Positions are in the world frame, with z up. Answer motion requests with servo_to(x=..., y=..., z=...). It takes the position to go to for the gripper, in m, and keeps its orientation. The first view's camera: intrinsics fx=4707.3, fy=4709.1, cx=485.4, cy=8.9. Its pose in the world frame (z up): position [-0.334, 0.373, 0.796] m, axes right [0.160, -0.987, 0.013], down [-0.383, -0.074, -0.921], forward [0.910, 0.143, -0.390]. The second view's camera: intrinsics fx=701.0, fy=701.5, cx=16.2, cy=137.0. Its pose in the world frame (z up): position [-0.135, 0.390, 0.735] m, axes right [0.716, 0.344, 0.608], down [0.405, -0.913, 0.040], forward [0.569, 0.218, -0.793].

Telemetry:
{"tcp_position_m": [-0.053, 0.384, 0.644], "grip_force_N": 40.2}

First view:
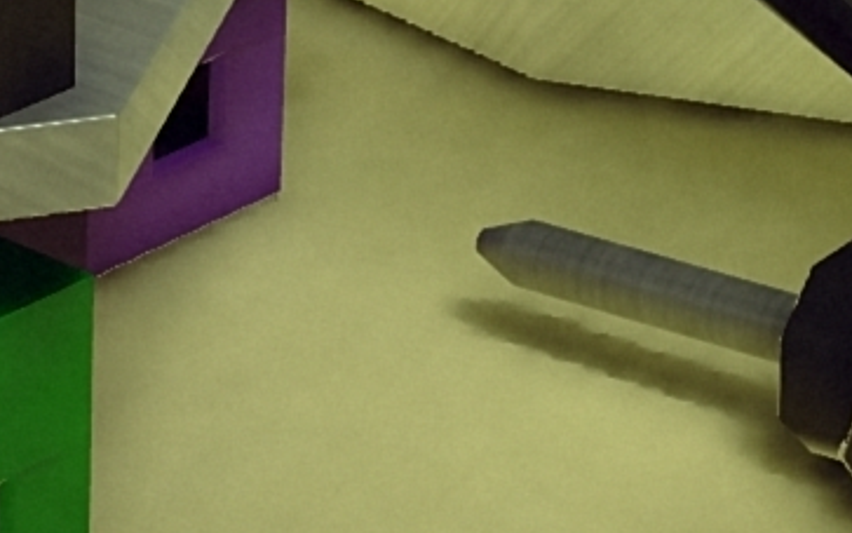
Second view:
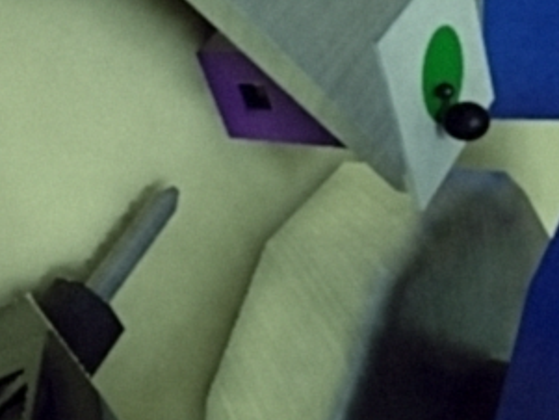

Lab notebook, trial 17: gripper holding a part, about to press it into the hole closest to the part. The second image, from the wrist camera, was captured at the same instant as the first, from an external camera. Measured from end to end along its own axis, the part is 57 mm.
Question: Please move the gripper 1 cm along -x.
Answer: servo_to(x=-0.063, y=0.384, z=0.644)
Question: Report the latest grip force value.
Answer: 40.2 N
